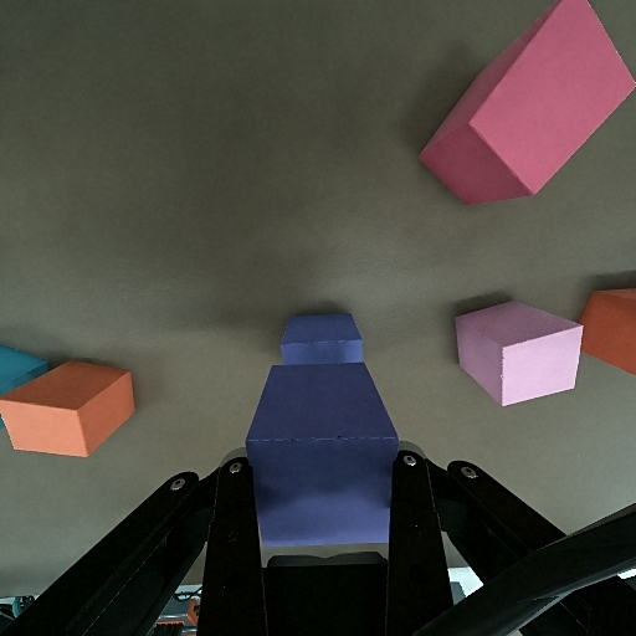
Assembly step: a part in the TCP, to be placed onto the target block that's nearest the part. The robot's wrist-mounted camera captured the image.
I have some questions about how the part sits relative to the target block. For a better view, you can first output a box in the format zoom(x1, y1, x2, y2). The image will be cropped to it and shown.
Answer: zoom(240, 260, 520, 540)
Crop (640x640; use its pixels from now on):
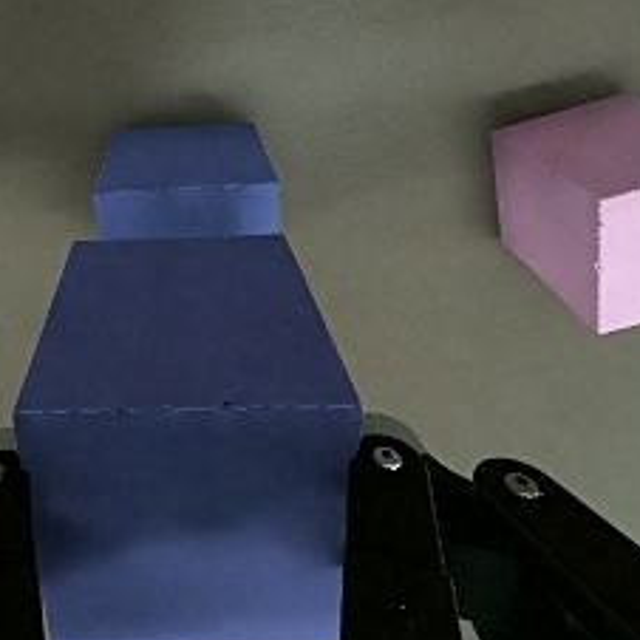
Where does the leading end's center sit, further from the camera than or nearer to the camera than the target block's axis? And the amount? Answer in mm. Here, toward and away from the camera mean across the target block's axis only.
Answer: further, 1.6 mm
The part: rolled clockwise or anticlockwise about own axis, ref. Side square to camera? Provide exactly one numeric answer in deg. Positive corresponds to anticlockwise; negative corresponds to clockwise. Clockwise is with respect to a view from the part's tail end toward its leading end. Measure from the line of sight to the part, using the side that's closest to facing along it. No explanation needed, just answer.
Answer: 1
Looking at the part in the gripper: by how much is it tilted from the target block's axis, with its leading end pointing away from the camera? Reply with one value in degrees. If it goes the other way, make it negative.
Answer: 7
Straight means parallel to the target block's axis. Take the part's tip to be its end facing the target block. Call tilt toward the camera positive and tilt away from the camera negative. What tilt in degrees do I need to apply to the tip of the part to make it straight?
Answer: +7°
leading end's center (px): (183, 323)
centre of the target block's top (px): (192, 265)
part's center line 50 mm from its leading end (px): (189, 482)
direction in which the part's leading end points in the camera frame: [-0.02, -0.26, 0.97]
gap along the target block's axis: 25.5 mm
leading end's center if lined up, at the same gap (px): (196, 318)
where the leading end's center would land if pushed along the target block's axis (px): (180, 270)
